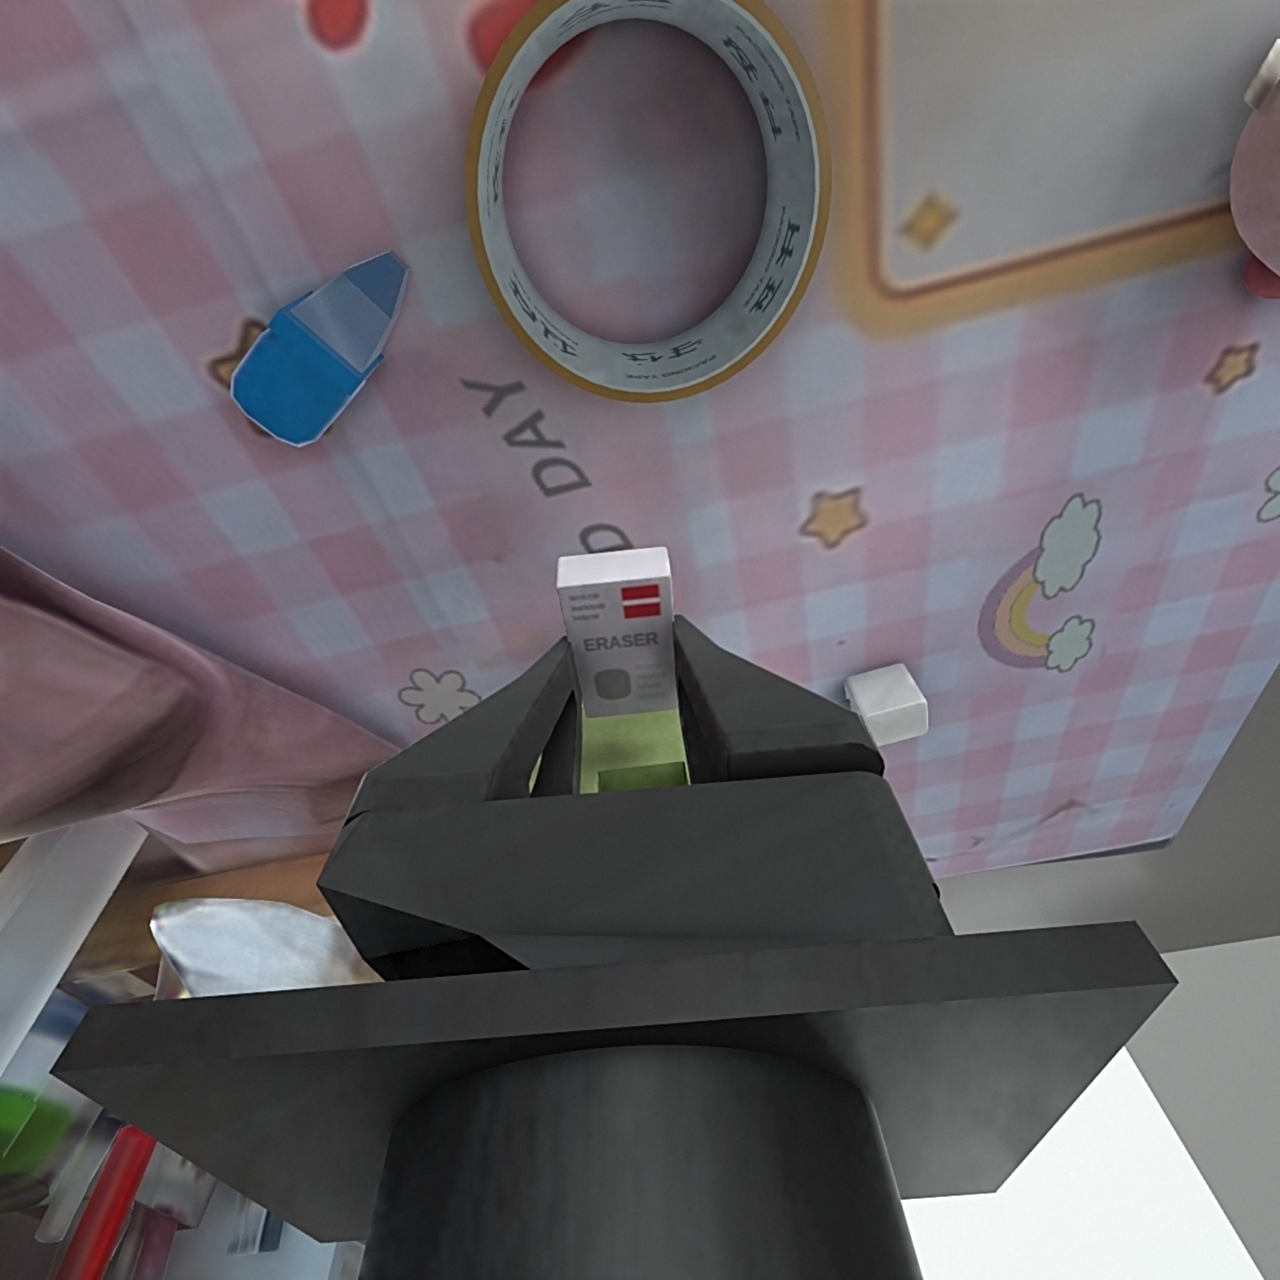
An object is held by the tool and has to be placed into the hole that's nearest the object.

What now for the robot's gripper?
Tilt the object's rear end 6° away from the camera, pivoting on its leading end. Move the object 3 mm toward the camera. Then guide it straight in.
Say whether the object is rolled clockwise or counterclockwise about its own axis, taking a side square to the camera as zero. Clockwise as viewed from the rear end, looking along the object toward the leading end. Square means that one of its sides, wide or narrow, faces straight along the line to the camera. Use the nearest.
clockwise
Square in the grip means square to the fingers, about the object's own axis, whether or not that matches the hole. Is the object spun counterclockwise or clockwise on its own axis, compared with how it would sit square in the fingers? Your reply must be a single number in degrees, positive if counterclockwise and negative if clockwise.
1
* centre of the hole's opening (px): x=642, y=783
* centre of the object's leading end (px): x=631, y=699
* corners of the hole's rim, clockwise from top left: x=597, y=771, x=684, y=760, x=690, y=795, x=598, y=806
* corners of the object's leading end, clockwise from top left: x=585, y=688, x=674, y=679, x=679, y=710, x=585, y=719
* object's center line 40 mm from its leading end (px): x=615, y=586
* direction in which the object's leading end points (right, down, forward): [0.08, 0.71, 0.70]
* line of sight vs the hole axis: 38°
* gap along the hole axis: 32 mm
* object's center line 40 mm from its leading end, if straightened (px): x=613, y=576
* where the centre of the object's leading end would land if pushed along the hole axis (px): x=641, y=774
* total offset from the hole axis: 3 mm
